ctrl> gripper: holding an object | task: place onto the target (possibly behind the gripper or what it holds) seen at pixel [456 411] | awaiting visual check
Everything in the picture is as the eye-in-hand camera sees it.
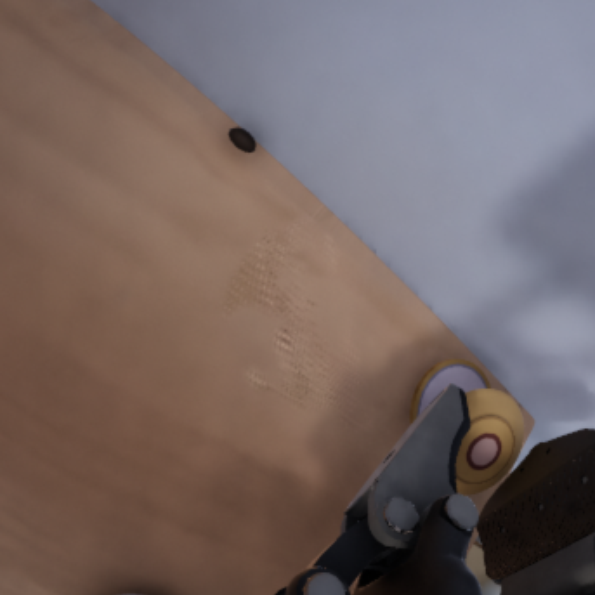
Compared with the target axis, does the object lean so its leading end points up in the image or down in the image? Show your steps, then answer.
Leading end at (475, 444)
10 mm back along its center line: (491, 458)
If it were straight, that would be at (497, 450)
The difference has a component of 8.7 px down in the image
At about 3.27 px/mm, that's 8.7 / 3.27 = 2.7 mm
Its rear end leans asin(2.7 / 10) = 16° that way, so its leading end points up in the image
So: up

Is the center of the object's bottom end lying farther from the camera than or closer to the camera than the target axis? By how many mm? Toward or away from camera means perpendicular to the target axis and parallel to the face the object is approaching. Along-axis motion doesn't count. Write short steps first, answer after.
Leading end at (475, 444), target at (456, 411)
Gap along the axis ≈ 19.9 mm
Pushed straight on, it lands at (436, 434)
Its miss has a component of 14.0 px closer to the camera
Scale that way ≈ 2.12 px/mm
Offset = 14.0 / 2.12 = 6.6 mm
So: 6.6 mm closer

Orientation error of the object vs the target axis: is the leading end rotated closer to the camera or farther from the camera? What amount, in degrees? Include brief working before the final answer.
Leading end at (475, 444)
10 mm back along its center line: (491, 458)
If it were straight, that would be at (497, 450)
The difference has a component of 3.1 px closer to the camera
At about 2.21 px/mm, that's 3.1 / 2.21 = 1.4 mm
Its rear end leans asin(1.4 / 10) = 8° that way, so its leading end points farther from the camera
So: 8 degrees farther

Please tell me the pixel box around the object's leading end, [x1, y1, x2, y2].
[421, 388, 523, 496]

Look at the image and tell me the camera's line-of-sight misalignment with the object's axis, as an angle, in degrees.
40

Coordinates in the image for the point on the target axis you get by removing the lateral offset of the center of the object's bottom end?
(495, 419)
